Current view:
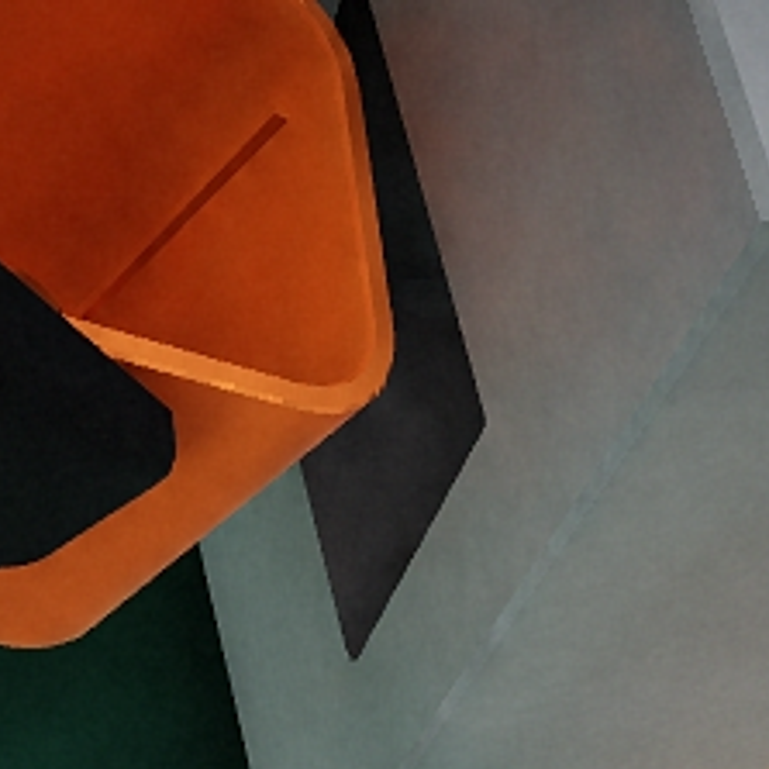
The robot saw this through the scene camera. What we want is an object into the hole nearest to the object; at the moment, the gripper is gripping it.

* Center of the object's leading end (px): (223, 349)
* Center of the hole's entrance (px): (353, 342)
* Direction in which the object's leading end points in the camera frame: [0.73, 0.13, 0.67]
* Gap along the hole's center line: 8.8 mm
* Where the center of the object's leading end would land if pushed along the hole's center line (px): (352, 341)
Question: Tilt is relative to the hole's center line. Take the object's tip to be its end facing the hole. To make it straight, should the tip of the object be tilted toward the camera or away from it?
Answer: The tip should be tilted 17° toward the camera.
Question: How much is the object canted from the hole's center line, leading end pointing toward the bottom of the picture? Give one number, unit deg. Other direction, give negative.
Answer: +18
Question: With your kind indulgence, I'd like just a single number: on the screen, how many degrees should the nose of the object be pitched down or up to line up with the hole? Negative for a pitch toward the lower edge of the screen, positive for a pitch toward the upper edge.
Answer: +18°
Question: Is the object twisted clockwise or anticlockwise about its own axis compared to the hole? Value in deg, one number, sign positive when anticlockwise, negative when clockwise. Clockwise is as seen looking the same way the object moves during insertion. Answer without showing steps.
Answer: 0
